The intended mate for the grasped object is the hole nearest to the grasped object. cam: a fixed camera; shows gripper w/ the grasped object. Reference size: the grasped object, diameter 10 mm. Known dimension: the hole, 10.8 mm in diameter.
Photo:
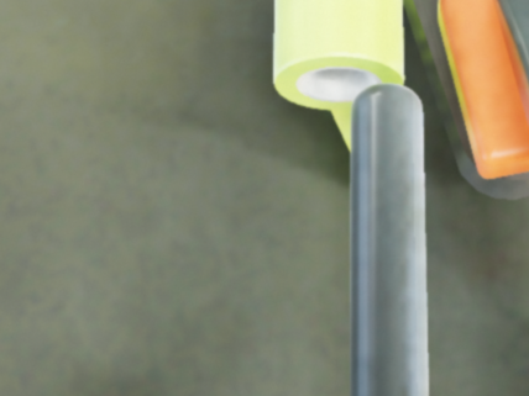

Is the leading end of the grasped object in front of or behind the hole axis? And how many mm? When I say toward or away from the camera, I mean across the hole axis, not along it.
3.6 mm in front
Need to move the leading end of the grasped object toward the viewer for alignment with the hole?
no
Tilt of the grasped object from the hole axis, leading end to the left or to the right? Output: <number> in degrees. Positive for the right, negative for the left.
1
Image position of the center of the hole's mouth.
(339, 84)
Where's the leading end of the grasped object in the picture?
(386, 91)
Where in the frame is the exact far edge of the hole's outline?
(340, 100)
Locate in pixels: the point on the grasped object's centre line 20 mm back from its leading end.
(387, 226)
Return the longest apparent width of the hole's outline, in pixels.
76
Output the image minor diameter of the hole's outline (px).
32
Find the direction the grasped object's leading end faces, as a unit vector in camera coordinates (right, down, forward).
[-0.02, -0.92, 0.39]
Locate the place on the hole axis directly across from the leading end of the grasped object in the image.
(339, 102)
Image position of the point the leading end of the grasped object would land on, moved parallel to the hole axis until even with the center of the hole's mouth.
(386, 73)
